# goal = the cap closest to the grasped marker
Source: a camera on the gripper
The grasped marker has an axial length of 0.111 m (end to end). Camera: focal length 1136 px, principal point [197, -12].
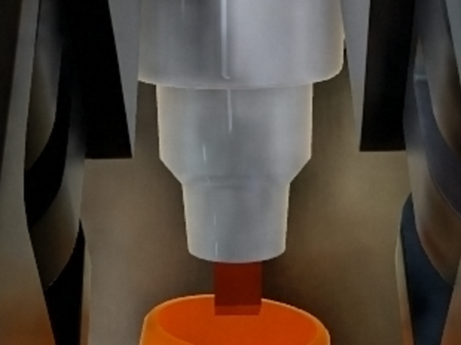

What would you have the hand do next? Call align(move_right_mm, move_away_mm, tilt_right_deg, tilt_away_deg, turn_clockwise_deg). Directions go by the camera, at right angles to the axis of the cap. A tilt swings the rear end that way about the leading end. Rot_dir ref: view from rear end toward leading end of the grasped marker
align(0.0, 5.2, 5, 1, 0)

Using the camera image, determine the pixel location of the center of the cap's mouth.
[237, 323]

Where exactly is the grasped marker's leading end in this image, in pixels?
[237, 322]

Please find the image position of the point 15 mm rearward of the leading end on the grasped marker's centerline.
[234, 126]

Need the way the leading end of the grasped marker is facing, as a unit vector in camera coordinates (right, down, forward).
[0.02, 1.00, 0.06]

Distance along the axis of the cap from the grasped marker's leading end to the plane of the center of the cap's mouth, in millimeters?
1.9 mm

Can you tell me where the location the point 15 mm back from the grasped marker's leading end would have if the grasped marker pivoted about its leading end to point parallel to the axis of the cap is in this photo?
[252, 126]
